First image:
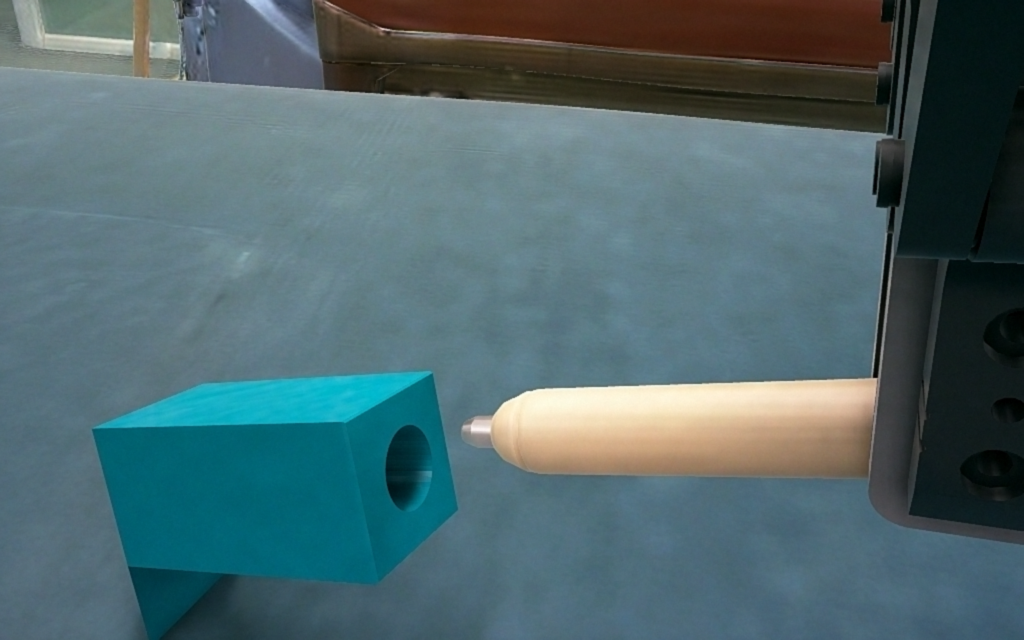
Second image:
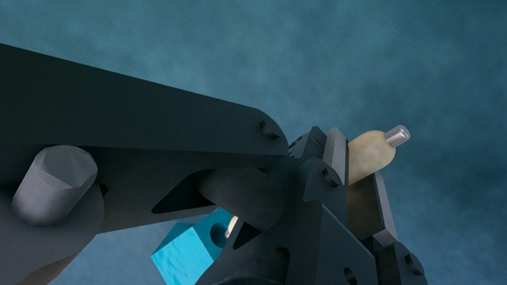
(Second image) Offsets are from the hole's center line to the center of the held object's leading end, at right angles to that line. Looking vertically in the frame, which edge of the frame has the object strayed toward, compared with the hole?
The bottom edge
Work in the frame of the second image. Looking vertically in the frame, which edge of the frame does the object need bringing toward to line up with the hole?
The top edge
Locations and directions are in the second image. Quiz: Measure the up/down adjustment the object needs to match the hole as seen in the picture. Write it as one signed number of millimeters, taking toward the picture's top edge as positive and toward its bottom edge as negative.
+2 mm
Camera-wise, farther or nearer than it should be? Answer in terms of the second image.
Nearer
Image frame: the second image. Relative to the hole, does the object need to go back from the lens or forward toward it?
Back from the lens, 6 mm.
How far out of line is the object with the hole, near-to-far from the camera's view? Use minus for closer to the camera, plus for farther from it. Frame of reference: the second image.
-6 mm
